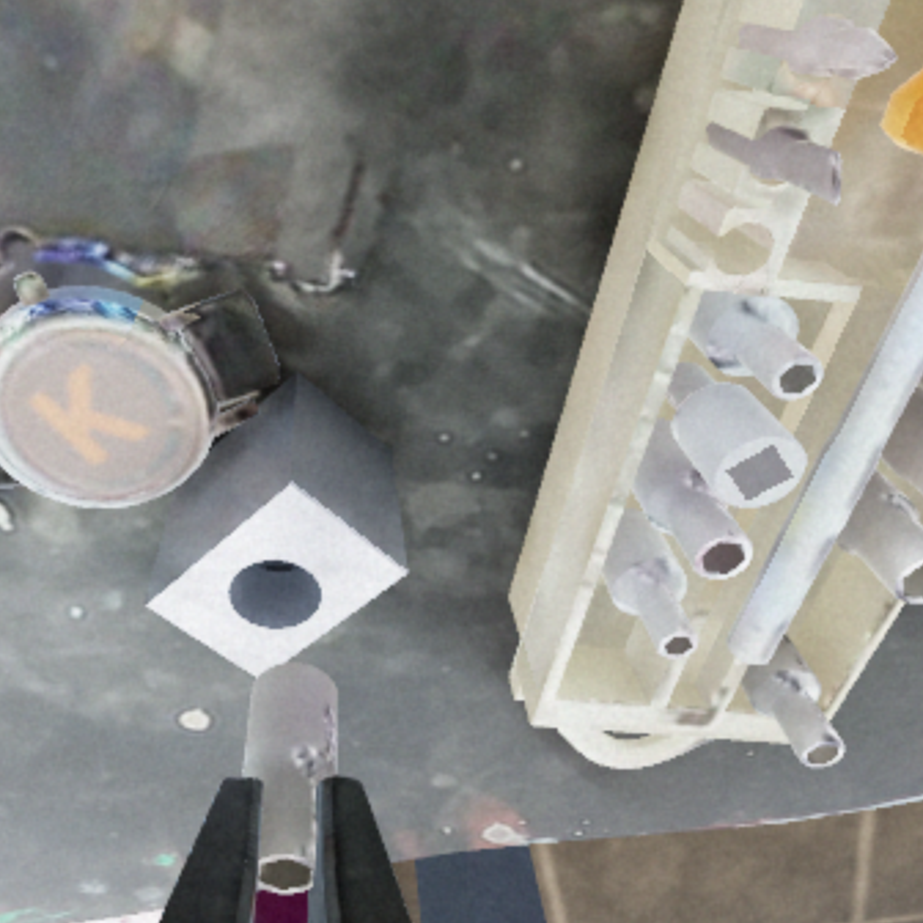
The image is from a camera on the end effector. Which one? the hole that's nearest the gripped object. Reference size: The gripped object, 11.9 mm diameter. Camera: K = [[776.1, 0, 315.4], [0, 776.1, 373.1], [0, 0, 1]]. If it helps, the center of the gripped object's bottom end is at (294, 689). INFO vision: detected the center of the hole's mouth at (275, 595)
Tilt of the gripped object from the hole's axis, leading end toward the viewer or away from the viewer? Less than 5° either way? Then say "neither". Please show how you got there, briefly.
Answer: If it were straight, the gripped object would be seen about 51° from end-on
It's seen about 51° from end-on
Its tail end leans 51 - 51 = 0°
So: neither
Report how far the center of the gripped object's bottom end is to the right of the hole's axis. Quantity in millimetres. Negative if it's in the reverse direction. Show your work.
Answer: Leading end at (294, 689), hole at (275, 595)
Gap along the axis ≈ 16.0 mm
Pushed straight in, it lands at (297, 605)
Its miss has a component of 23.1 px to the right
Scale that way ≈ 6.3 px/mm
Offset = 23.1 / 6.3 = 3.7 mm
So: +3.7
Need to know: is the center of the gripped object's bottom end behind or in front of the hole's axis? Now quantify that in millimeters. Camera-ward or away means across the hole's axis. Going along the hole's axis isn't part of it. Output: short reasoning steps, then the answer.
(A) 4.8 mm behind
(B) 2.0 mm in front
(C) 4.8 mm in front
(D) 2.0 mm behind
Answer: Leading end at (294, 689), hole at (275, 595)
Gap along the axis ≈ 16.0 mm
Pushed straight in, it lands at (297, 605)
Its miss has a component of 9.1 px away from the viewer
Scale that way ≈ 4.62 px/mm
Offset = 9.1 / 4.62 = 2.0 mm
So: D
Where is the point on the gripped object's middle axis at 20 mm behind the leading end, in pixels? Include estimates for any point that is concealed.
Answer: (287, 831)
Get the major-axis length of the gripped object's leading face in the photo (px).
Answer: 85 px
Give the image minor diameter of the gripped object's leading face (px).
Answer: 57 px
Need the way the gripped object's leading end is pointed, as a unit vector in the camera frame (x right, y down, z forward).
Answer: [0.02, -0.48, 0.88]
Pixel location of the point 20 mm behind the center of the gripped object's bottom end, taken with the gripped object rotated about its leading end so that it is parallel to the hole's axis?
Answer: (289, 831)
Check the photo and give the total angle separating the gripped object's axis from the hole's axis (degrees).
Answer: 1°
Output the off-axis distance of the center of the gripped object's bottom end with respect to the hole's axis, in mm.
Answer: 4.2 mm
